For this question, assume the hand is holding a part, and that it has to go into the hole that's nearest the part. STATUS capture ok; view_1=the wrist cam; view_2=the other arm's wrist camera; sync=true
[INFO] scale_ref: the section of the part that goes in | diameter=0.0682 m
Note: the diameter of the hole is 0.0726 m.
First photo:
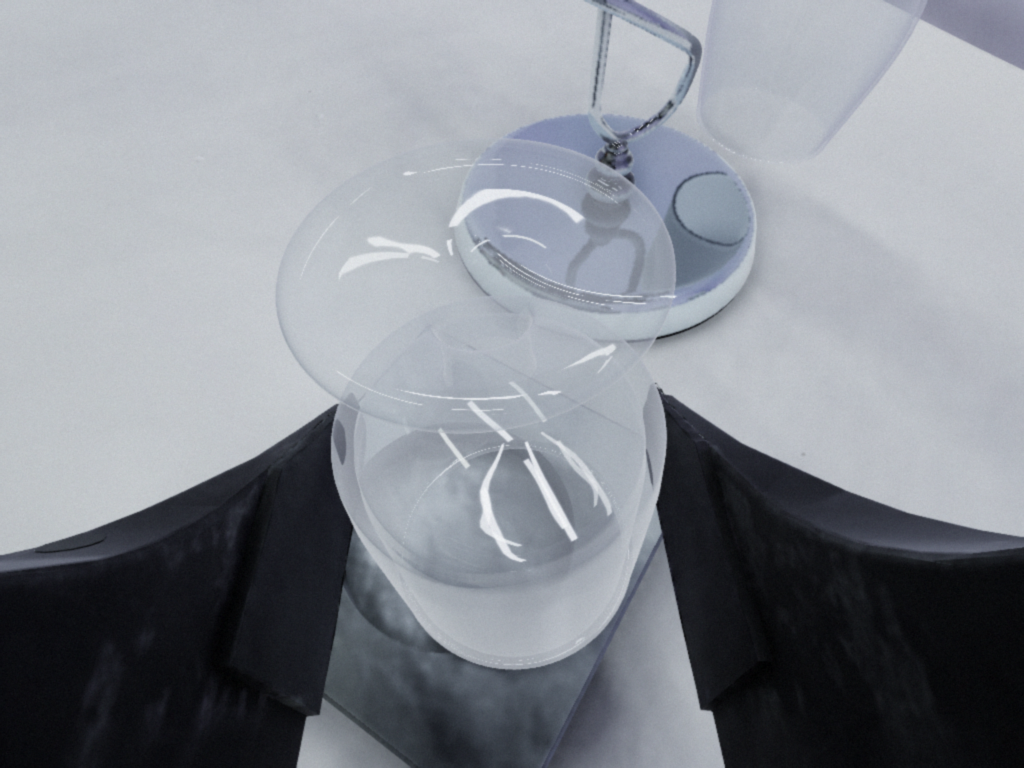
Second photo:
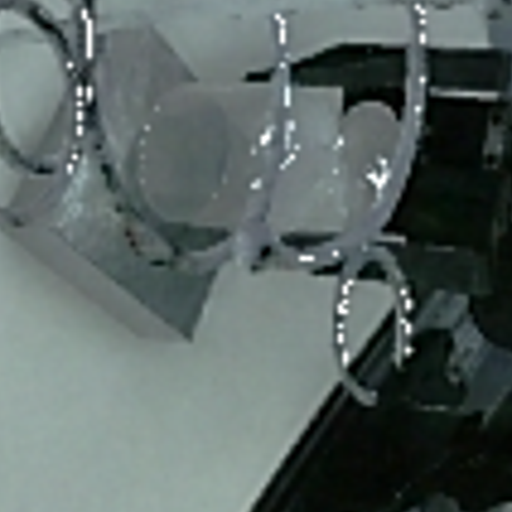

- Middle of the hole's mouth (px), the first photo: (455, 525)
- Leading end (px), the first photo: (514, 543)
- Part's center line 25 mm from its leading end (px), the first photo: (509, 508)
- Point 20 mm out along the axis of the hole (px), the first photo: (451, 498)
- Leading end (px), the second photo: (187, 153)
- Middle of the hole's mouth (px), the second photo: (169, 190)
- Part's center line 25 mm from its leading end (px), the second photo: (223, 155)
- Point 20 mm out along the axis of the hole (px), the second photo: (198, 189)
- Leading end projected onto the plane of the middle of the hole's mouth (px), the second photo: (180, 153)
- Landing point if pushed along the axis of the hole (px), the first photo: (514, 548)

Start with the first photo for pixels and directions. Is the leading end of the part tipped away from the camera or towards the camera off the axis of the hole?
Towards

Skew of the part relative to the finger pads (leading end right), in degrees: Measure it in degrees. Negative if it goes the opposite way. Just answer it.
0

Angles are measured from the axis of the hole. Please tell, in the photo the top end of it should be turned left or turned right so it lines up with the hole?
right

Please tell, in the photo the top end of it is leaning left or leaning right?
left

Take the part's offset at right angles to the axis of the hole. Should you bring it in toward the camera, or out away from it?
Out away from it

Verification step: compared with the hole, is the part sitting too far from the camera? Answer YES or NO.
NO

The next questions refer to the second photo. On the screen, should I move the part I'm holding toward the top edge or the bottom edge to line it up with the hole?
bottom

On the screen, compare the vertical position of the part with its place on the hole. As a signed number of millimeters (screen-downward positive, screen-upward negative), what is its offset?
-17.6 mm

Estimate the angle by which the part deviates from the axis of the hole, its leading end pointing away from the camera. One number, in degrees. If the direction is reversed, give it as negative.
2

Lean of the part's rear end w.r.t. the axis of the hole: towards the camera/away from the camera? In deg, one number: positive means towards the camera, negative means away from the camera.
2
